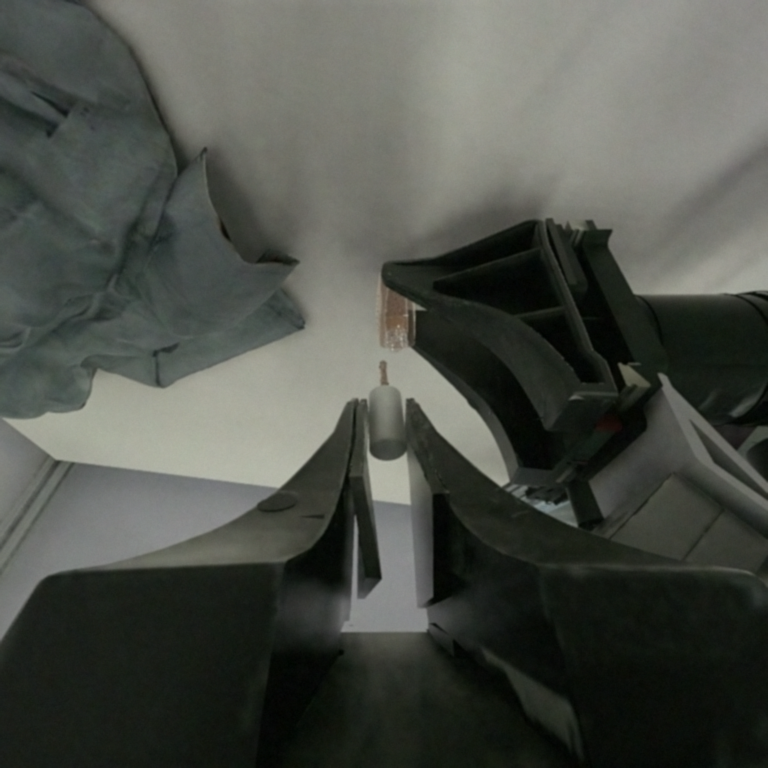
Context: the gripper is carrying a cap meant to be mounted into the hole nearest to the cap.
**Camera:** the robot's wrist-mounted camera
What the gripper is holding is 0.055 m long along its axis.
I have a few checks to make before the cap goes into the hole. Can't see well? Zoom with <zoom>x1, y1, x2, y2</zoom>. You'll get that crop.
<zoom>350, 330, 450, 430</zoom>
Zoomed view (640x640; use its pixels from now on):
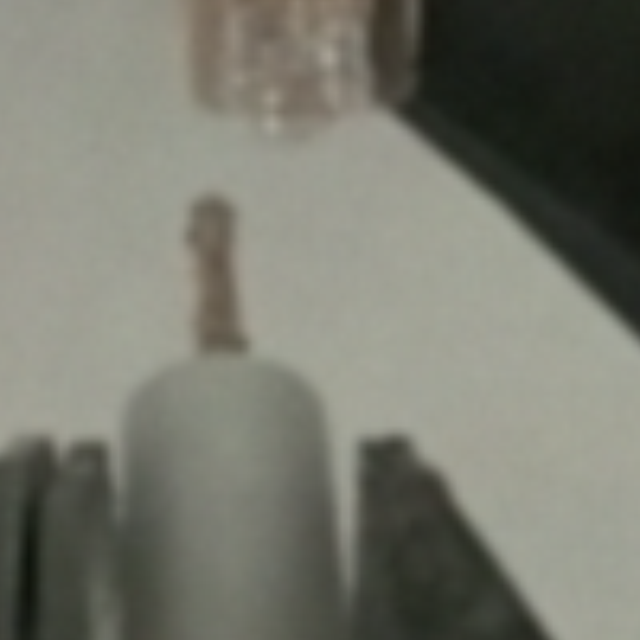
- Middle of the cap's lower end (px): [210, 208]
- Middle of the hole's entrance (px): [294, 113]
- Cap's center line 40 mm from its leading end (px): [232, 595]
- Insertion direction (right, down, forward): [0.05, -0.79, 0.61]
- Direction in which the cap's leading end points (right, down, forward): [-0.04, -0.68, 0.74]
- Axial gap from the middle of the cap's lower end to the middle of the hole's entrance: 6.4 mm
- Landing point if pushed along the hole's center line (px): [214, 148]

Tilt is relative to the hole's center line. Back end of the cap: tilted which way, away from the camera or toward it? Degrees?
Toward the camera, 10°

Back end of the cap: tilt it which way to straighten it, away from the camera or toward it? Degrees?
Away from the camera, 10°

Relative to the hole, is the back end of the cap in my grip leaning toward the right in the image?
Yes

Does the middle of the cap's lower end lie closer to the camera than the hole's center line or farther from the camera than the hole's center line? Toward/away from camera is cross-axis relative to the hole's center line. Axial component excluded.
Farther

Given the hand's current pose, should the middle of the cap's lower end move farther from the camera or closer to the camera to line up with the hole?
Closer
